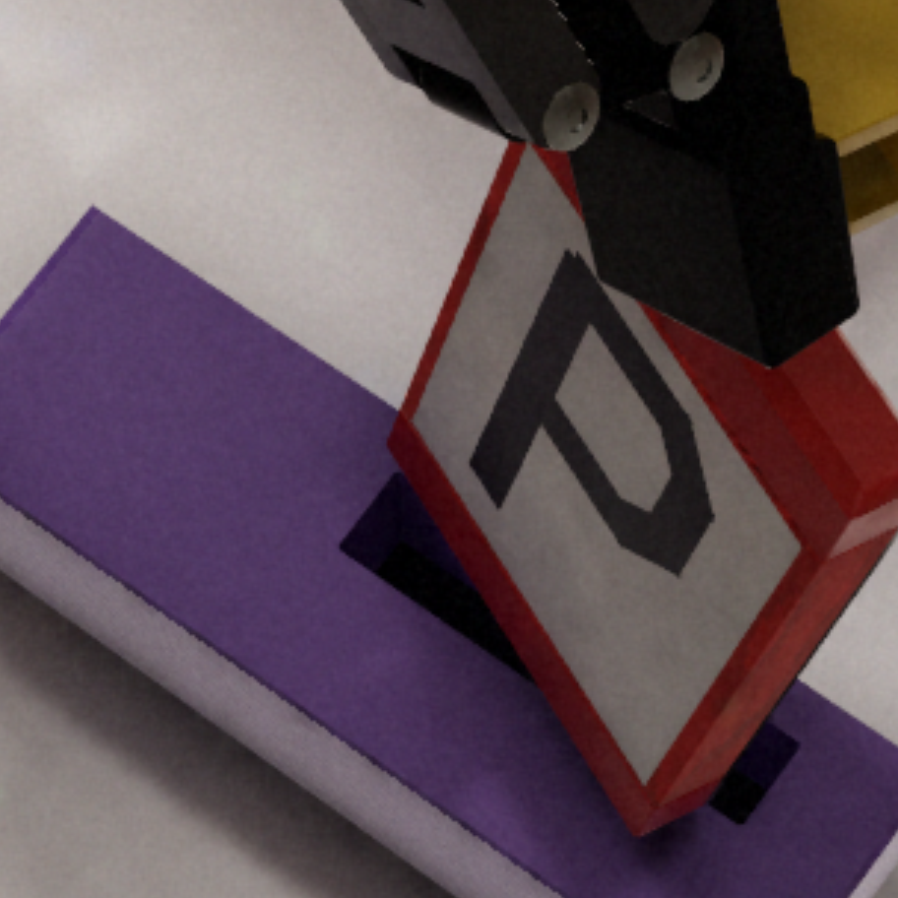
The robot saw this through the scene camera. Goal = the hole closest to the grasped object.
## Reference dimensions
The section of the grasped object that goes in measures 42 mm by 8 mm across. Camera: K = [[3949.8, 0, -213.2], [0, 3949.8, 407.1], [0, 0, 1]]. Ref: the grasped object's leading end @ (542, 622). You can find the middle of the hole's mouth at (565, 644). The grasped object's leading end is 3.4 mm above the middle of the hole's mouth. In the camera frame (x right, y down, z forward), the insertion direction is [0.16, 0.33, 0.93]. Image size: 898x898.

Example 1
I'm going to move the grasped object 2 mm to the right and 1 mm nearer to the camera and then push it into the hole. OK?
No. Tilt the grasped object's top 11° to the left and 8° nearer to the camera, pivoting on its bottom. Roll it 24° anticlockwise, as seen from its top. Then make that move, and slide it straight in.
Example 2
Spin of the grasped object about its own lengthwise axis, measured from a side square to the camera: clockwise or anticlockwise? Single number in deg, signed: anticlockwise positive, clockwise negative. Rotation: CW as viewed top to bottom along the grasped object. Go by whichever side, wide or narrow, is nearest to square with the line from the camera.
-33
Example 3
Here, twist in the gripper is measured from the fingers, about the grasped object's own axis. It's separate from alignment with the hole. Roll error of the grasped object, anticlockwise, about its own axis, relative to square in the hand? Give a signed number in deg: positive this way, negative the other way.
-8
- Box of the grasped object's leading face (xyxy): [382, 412, 710, 843]
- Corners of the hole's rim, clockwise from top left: (396, 469), (802, 744), (741, 827), (336, 547)
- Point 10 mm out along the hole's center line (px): (567, 613)
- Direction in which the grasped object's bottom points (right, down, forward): [-0.04, 0.44, 0.90]
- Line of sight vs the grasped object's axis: 26°
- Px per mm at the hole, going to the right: 11.5
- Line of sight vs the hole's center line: 16°
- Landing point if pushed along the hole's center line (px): (542, 632)
